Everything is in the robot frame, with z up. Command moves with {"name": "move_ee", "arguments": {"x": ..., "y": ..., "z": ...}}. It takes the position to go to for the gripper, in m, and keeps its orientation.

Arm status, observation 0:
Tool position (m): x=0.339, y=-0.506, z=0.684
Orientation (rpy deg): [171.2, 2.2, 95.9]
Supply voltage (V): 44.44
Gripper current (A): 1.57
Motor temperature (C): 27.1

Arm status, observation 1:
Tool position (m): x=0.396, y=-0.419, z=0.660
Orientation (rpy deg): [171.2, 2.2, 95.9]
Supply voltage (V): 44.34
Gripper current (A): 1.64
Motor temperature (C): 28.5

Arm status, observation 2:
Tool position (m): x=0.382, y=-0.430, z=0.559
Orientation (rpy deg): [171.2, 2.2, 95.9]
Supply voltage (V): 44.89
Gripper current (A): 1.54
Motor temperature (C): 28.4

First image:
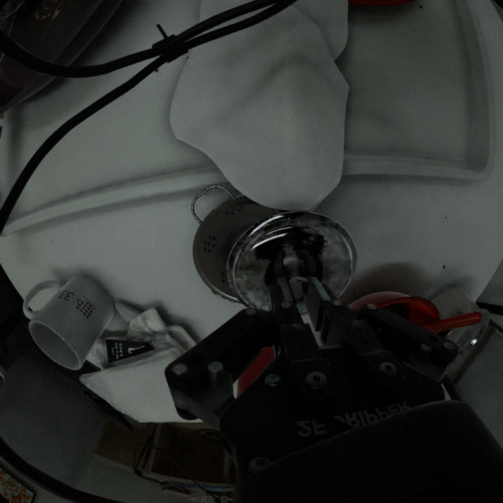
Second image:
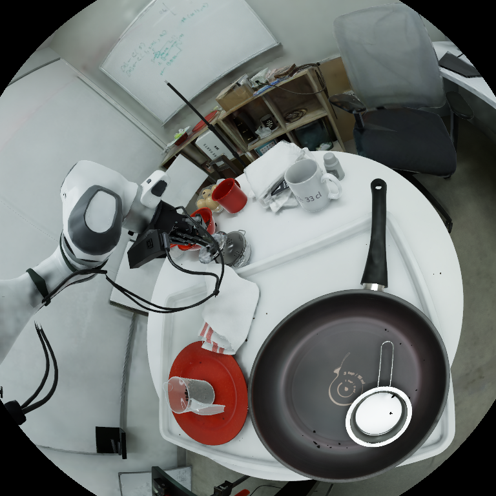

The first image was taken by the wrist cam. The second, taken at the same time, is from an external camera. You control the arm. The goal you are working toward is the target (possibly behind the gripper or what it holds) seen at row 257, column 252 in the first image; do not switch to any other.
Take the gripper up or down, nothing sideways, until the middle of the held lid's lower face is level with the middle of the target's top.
{"name": "move_ee", "arguments": {"x": 0.382, "y": -0.430, "z": 0.533}}
